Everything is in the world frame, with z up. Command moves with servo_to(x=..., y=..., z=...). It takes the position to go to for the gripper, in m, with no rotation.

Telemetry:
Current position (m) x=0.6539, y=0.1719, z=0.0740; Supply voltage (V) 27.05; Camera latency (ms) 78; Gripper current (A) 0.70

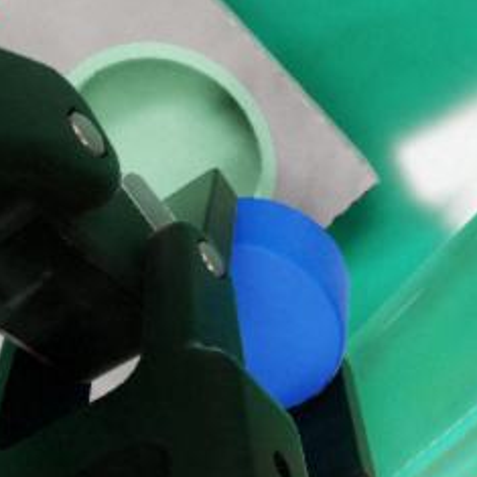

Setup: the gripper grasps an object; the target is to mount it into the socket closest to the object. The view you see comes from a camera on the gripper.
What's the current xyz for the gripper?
x=0.6539, y=0.1719, z=0.0740
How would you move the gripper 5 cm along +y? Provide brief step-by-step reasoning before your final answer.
Now at x=0.6539, y=0.1719, z=0.0740
Move by x=0.0000, y=0.0500, z=0.0000
x: 0.6539 + 0.0000 = 0.6539
y: 0.1719 + 0.0500 = 0.2219
z: 0.0740 + 0.0000 = 0.0740
Answer: servo_to(x=0.6539, y=0.2219, z=0.0740)
